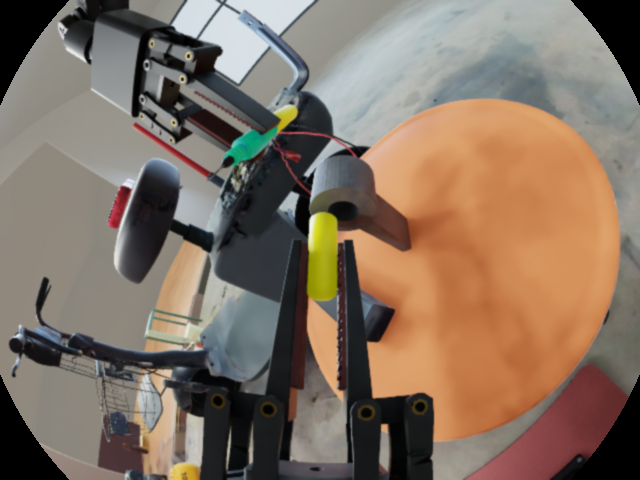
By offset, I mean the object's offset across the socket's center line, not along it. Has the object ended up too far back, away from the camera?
Yes

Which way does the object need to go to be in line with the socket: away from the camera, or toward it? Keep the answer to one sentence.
It needs to go toward the camera.

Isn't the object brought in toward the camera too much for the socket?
No

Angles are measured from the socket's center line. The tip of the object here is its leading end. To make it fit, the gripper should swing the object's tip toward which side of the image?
Right

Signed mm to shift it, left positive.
-11.5 mm
